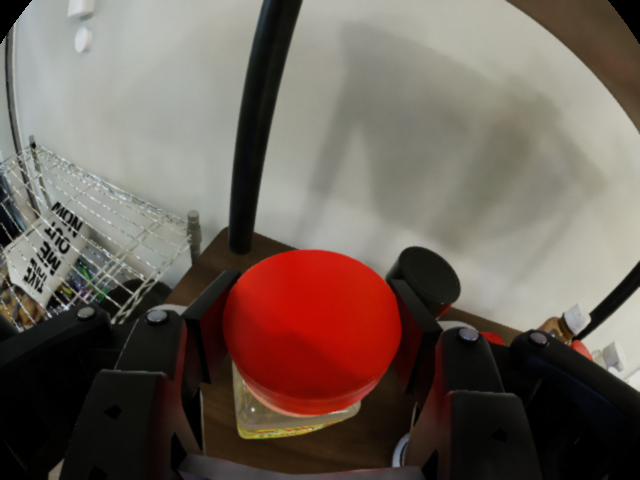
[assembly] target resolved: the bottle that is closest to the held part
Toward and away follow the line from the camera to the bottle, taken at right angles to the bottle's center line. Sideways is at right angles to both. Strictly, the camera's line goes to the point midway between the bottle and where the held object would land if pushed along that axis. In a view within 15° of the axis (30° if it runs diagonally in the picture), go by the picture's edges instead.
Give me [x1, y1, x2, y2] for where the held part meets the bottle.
[130, 200, 410, 480]
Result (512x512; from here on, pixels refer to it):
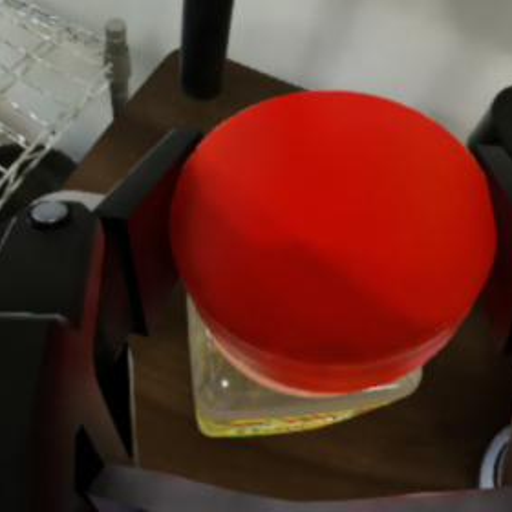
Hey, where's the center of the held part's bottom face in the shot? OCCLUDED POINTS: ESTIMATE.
[331, 256]
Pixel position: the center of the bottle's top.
[313, 284]
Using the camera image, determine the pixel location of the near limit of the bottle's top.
[253, 380]
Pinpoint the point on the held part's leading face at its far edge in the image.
[385, 160]
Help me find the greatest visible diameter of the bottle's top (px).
229 px
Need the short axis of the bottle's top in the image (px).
202 px
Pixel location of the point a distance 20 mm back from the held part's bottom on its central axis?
[334, 197]
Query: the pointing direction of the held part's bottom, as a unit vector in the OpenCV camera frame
[-0.05, 0.77, 0.64]
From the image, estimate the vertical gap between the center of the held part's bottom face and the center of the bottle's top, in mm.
17.3 mm
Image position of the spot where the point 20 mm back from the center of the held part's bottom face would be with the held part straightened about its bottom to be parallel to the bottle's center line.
[361, 204]
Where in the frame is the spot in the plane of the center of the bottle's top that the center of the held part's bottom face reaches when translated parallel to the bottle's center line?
[312, 287]
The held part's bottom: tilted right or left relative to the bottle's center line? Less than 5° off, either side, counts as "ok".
Right
